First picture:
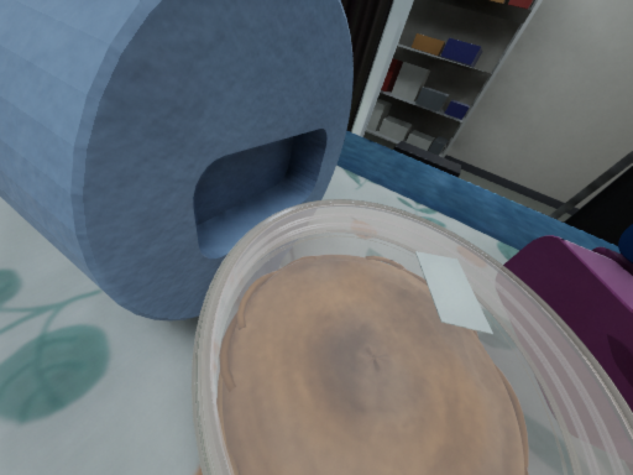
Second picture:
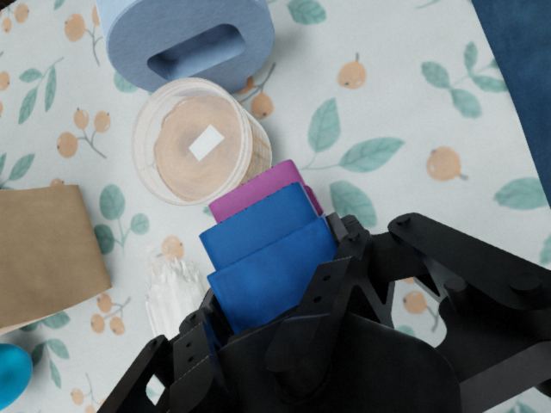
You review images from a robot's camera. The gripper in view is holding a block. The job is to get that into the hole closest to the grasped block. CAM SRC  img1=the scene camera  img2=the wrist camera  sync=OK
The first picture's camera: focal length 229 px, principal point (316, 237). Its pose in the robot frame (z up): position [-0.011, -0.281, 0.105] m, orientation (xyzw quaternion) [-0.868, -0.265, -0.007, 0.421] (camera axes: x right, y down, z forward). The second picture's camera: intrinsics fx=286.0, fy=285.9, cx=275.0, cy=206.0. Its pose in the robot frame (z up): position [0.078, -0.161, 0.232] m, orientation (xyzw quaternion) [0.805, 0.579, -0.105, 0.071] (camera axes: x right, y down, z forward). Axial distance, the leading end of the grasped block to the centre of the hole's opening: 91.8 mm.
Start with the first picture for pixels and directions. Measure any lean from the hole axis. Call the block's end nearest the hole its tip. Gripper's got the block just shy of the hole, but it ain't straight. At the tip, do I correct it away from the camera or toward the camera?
Away
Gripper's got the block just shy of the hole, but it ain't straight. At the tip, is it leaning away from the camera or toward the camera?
Toward
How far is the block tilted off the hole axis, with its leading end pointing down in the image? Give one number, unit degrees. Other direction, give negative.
5
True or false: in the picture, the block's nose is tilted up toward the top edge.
False
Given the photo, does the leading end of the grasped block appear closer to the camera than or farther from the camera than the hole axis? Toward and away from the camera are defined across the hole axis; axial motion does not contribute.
Farther
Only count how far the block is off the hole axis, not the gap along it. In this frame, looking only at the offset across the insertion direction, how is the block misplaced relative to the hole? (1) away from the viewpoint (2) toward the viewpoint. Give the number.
1
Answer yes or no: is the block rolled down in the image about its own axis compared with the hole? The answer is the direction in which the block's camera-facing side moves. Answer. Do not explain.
No
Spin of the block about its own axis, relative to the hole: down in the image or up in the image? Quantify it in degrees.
3° up
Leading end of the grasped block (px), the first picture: (554, 313)
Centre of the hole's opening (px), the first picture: (277, 186)
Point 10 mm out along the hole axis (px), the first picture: (300, 199)
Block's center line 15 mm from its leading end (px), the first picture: (606, 335)
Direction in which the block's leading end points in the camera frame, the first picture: [-0.91, -0.40, 0.07]
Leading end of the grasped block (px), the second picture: (251, 183)
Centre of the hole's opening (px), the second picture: (197, 55)
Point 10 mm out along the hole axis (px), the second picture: (201, 69)
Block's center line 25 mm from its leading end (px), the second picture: (269, 219)
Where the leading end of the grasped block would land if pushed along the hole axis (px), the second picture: (215, 48)
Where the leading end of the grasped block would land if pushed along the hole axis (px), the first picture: (297, 178)
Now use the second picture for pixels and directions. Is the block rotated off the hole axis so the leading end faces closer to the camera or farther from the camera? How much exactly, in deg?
2° farther
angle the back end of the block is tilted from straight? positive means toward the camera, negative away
+2°
